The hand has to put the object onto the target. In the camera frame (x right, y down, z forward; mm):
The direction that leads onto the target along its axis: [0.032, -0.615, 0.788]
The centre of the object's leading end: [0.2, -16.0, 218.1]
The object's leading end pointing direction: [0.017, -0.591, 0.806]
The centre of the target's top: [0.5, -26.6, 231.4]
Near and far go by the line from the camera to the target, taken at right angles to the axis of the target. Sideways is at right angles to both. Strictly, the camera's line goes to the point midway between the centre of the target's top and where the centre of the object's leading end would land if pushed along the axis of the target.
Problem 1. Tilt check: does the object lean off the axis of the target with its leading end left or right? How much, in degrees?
1° left
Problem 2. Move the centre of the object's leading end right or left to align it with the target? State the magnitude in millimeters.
0 mm
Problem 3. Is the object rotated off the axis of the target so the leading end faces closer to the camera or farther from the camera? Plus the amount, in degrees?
2° farther
